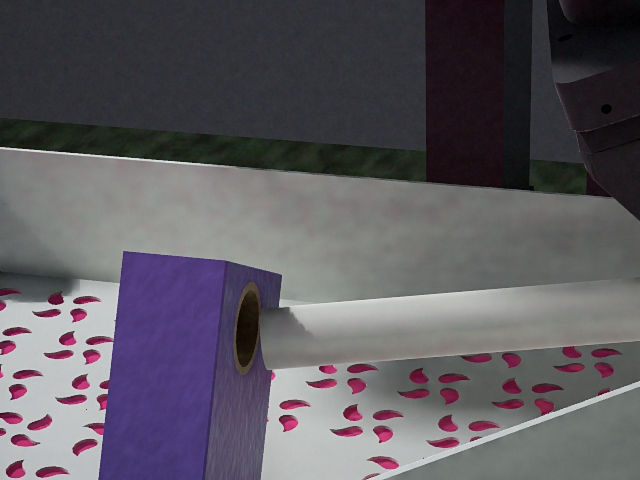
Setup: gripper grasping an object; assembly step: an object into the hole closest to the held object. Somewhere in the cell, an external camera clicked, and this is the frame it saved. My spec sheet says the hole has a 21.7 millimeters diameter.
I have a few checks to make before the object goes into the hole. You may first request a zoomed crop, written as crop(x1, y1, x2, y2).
crop(160, 150, 490, 480)
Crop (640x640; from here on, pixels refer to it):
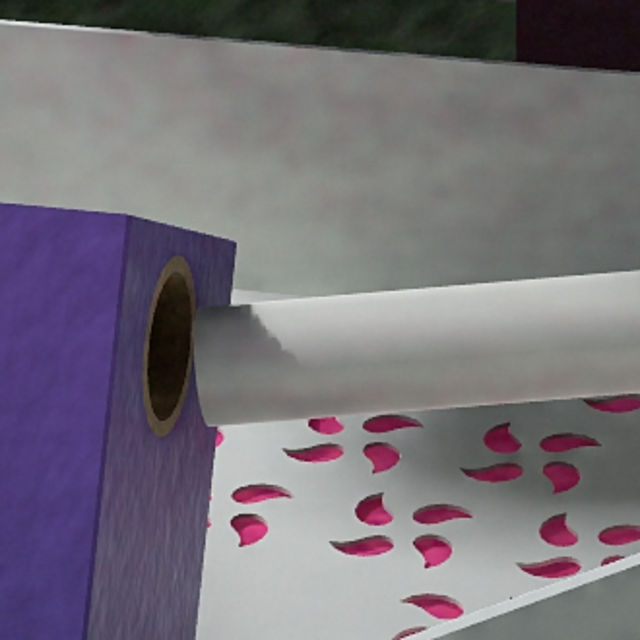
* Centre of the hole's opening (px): (169, 346)
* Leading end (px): (204, 366)
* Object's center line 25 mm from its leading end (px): (375, 353)
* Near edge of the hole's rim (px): (148, 344)
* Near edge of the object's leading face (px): (194, 364)
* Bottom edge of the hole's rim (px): (162, 421)
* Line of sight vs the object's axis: 81°
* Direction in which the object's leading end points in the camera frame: [-0.99, 0.09, 0.13]
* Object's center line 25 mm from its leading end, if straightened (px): (371, 384)
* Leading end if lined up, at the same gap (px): (202, 349)
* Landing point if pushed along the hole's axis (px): (171, 363)
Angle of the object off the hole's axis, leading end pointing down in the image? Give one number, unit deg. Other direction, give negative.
10
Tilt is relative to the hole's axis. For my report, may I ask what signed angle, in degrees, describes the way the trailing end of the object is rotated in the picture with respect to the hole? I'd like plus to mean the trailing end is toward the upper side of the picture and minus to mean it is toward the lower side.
+10°
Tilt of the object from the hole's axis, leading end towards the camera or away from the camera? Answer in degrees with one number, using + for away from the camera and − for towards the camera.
-6
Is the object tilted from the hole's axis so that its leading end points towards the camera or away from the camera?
Towards
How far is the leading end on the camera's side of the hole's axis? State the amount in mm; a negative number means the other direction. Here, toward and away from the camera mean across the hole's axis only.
-2
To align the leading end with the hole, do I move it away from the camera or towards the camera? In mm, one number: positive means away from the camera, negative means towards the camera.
-2
